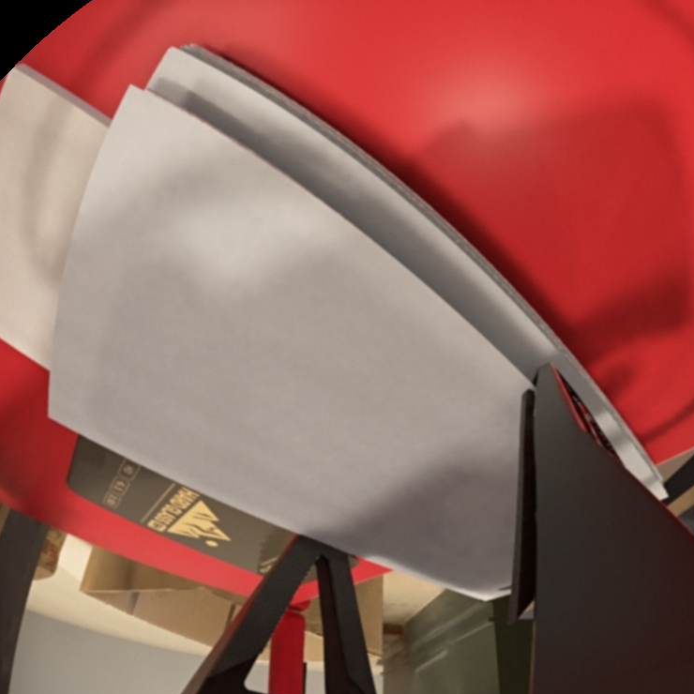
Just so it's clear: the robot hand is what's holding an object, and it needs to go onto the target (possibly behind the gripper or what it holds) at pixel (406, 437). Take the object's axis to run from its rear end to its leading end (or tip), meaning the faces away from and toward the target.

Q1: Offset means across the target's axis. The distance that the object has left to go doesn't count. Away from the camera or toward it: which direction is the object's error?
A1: Away from the camera.

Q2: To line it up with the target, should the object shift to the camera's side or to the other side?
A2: the camera's side

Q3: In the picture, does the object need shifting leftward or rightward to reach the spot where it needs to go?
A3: It needs shifting leftward.

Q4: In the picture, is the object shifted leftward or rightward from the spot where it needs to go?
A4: It's shifted rightward.
